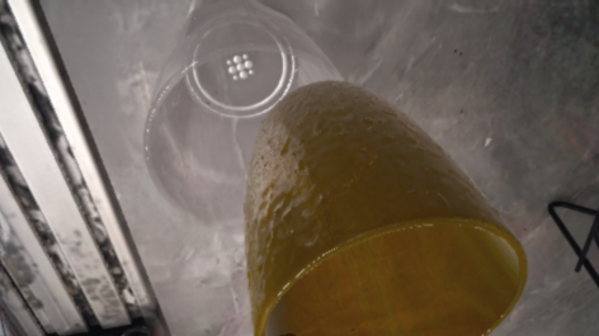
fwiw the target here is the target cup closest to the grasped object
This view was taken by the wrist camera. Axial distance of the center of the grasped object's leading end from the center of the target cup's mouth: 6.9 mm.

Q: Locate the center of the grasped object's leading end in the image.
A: [322, 138]
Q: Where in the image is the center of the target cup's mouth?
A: [258, 152]
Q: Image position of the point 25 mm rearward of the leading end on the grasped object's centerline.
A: [339, 182]
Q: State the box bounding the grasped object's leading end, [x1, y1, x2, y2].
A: [256, 78, 385, 188]
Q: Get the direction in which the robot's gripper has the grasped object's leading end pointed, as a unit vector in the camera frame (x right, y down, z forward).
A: [-0.22, -0.70, 0.68]
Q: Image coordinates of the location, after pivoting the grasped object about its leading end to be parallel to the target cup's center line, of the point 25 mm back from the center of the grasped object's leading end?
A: [337, 176]
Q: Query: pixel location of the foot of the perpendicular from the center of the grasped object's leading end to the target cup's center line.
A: [260, 162]
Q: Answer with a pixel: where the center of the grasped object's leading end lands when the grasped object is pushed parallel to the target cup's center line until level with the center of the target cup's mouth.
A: [318, 129]
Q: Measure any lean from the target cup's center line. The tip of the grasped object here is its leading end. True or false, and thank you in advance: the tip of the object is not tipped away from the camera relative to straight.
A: True
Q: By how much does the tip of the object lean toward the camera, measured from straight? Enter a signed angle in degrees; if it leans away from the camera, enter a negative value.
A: 6°
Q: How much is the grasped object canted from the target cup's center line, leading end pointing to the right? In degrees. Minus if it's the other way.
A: -1
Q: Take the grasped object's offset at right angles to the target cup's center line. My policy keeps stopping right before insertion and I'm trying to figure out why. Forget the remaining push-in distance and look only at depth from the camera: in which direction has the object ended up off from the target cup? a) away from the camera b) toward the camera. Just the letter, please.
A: b
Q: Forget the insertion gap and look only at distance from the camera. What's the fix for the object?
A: Move it away from the camera.
